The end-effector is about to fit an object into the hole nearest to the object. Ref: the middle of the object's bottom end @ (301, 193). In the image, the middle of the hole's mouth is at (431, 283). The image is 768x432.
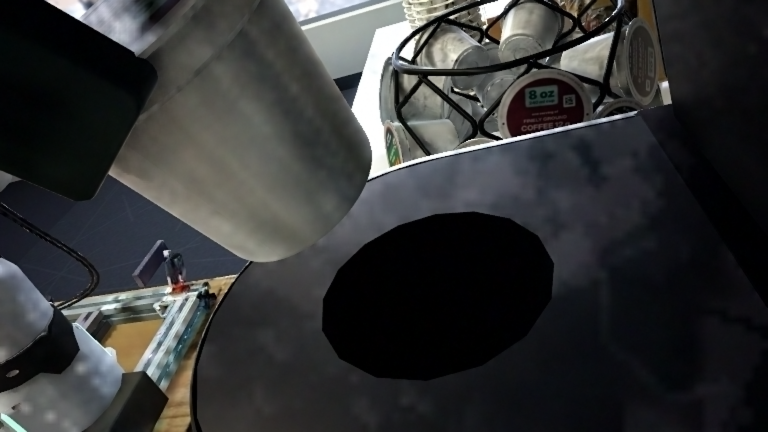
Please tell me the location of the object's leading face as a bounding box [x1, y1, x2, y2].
[235, 130, 375, 265]
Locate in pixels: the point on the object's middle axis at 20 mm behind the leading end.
(236, 125)
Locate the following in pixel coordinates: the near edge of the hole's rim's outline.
(475, 369)
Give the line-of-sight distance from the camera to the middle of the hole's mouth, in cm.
12.8 cm
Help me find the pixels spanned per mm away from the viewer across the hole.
2.8
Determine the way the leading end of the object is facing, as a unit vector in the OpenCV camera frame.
[0.49, 0.58, 0.65]
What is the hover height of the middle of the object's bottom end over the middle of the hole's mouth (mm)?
33.5
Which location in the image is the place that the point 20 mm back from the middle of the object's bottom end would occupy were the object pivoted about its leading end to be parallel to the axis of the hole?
(262, 104)
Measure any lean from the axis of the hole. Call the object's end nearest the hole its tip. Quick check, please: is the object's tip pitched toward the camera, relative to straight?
No
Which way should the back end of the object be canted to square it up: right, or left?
It should be canted right.
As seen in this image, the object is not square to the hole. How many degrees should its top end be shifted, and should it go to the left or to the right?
16 degrees, to the right
